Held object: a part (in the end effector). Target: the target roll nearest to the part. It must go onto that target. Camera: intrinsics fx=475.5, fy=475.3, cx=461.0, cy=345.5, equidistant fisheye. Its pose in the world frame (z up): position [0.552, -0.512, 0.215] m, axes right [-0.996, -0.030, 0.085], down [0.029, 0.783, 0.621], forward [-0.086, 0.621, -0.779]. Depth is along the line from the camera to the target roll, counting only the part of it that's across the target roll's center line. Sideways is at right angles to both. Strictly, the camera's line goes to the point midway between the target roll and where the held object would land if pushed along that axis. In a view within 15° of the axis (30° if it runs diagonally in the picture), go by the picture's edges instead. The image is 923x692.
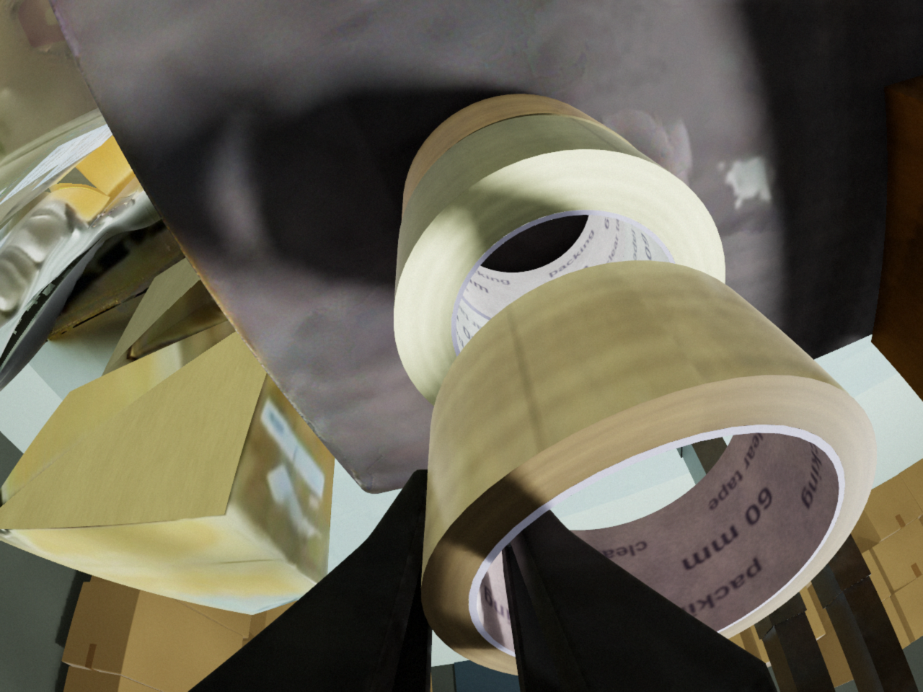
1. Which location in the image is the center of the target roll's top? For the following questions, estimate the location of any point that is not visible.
(572,323)
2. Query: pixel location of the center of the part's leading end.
(615,437)
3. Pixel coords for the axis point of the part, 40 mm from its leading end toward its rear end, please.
(663,559)
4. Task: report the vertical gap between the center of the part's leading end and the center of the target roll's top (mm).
42.8 mm
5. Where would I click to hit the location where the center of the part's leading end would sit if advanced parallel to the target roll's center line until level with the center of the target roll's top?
(573,337)
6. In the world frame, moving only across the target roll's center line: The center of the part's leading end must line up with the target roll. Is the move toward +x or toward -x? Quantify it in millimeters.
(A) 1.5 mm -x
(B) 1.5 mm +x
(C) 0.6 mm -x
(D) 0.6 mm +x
B
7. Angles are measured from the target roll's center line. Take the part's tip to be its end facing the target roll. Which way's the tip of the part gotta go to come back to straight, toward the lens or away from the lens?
Toward
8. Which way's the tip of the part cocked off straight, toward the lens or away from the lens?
Away
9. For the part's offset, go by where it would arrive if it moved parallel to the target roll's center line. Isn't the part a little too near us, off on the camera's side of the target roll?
No
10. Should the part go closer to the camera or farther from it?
Closer
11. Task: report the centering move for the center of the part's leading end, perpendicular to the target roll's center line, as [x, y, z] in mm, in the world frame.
[1.5, -5.5, 0.0]
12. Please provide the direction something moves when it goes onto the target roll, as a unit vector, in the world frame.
[0.00, 0.00, -1.00]
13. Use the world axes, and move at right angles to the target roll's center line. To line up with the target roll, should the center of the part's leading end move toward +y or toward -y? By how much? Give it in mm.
-y, 5.5 mm
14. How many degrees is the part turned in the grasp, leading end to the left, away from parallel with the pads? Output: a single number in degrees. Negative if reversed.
-1
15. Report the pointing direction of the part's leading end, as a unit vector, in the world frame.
[-0.08, 0.17, -0.98]
